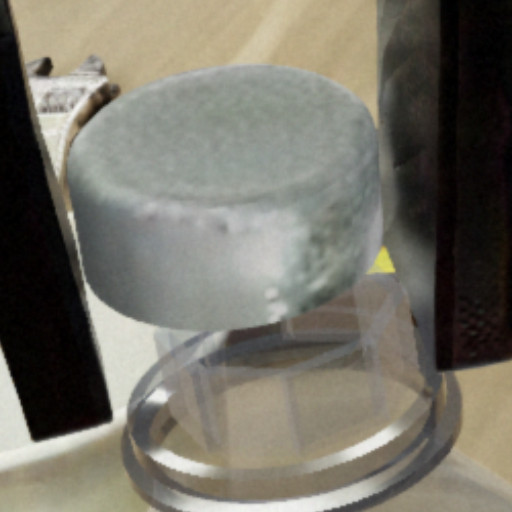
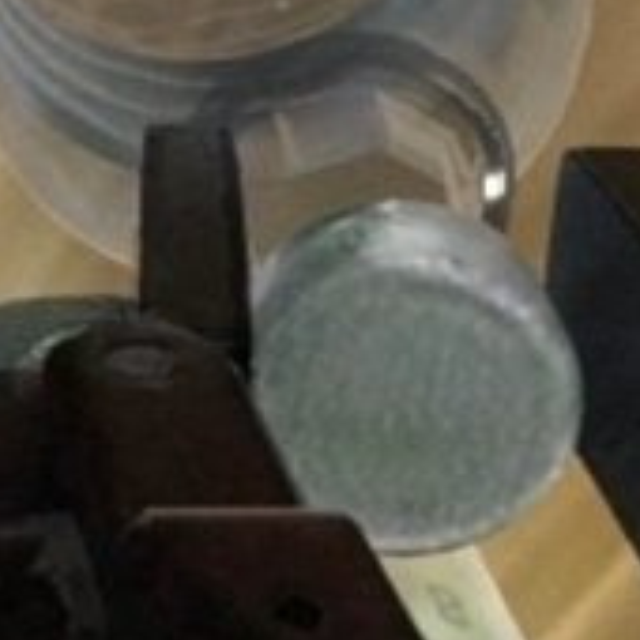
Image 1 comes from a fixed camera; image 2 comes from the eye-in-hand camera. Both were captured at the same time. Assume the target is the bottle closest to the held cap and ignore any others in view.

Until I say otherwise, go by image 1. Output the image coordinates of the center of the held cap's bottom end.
(231, 245)
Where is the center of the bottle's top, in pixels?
(278, 312)
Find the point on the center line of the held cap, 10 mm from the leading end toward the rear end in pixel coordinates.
(216, 141)
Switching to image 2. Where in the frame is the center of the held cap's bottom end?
(391, 345)
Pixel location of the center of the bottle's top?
(361, 252)
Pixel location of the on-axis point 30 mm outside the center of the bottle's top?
(446, 508)
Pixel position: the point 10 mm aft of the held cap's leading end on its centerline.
(414, 419)
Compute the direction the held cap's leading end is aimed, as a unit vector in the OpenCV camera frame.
[-0.02, -0.36, 0.93]
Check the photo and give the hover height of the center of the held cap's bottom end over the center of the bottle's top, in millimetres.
4.0 mm
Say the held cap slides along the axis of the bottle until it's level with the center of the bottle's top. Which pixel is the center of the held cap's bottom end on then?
(382, 316)
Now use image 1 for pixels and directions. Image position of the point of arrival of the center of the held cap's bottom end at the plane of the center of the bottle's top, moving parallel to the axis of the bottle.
(239, 285)
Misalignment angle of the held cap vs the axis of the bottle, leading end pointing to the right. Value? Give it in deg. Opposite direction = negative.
-2
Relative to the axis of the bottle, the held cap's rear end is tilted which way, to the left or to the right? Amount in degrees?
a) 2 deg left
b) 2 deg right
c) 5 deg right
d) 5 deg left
b
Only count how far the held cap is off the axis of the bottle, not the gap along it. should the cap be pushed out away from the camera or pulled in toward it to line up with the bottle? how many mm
pulled in toward the camera, 5.9 mm
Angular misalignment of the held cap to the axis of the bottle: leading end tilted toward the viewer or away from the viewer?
Away
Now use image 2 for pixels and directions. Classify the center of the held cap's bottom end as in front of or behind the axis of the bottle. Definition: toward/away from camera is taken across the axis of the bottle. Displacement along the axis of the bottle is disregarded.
Behind
